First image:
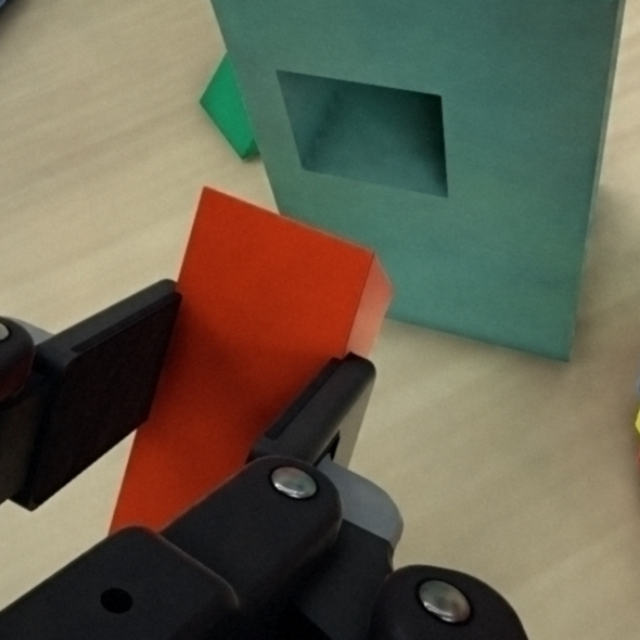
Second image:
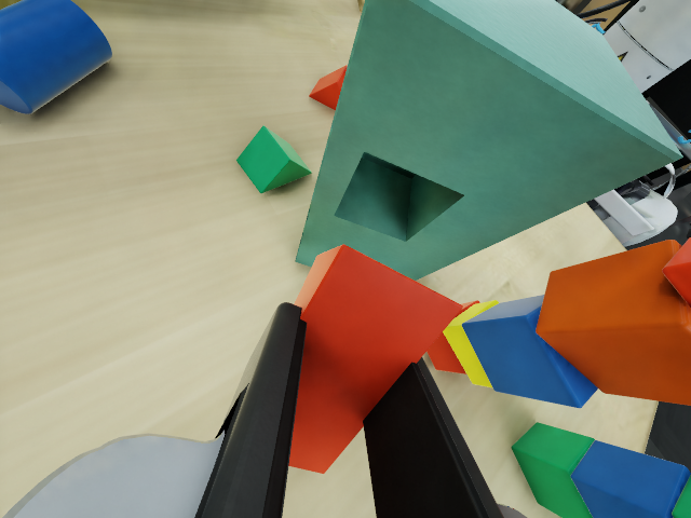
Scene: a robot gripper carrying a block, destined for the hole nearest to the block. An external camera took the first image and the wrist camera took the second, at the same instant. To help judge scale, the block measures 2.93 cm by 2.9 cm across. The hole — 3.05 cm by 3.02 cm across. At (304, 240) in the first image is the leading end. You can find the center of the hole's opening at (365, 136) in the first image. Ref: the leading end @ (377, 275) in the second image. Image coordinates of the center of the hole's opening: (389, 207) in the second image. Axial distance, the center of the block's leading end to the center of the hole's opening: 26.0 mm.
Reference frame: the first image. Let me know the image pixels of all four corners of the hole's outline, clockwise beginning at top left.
(275, 69), (441, 95), (448, 198), (302, 169)
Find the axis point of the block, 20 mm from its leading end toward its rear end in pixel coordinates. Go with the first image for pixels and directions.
(254, 355)
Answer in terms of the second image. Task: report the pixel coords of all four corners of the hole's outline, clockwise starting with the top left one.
(364, 151), (465, 195), (405, 241), (333, 215)
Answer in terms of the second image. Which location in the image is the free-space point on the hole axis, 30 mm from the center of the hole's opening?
(377, 295)
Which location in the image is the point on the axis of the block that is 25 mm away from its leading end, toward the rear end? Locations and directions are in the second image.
(337, 370)
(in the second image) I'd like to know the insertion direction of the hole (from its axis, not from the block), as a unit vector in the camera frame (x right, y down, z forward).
[0.20, -0.88, 0.42]
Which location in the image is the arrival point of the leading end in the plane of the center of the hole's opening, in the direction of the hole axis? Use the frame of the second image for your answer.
(388, 198)
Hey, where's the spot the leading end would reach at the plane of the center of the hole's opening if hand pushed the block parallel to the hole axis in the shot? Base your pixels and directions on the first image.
(352, 122)
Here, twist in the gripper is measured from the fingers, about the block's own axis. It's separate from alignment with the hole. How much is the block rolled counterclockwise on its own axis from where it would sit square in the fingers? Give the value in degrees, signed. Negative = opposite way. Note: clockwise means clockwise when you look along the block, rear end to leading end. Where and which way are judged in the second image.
1
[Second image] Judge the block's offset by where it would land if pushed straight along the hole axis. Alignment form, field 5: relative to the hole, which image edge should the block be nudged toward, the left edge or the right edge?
Right edge
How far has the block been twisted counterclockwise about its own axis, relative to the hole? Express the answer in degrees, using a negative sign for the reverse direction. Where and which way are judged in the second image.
-5
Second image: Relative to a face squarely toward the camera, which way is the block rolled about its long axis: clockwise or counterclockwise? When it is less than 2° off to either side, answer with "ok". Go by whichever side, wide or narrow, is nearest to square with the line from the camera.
clockwise
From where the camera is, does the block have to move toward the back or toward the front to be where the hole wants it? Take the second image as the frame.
back
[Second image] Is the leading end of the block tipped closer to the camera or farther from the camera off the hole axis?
closer
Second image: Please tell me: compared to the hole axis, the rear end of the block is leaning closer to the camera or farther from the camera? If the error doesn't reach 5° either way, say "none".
farther
